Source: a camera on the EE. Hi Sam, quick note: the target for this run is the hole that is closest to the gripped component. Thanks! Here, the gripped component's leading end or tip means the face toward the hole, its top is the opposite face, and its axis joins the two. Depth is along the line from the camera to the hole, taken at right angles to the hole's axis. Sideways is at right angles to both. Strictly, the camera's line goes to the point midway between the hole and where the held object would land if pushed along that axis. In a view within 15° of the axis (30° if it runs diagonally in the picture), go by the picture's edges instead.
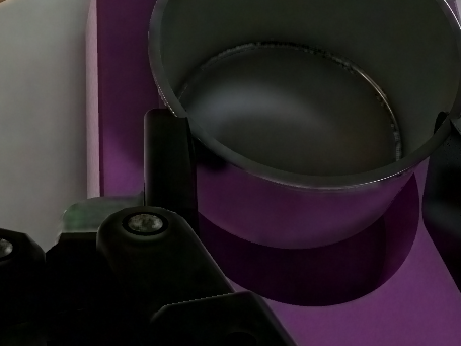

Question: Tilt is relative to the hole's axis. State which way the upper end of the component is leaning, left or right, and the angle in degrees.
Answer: Left, 8 degrees
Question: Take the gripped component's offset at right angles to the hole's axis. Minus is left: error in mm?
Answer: -6.5 mm
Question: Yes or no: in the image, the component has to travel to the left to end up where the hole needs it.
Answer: No
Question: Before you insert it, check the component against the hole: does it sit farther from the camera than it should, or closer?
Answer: Farther
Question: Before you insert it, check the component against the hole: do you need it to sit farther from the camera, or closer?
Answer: Closer
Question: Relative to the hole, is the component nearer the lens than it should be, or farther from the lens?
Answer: Farther
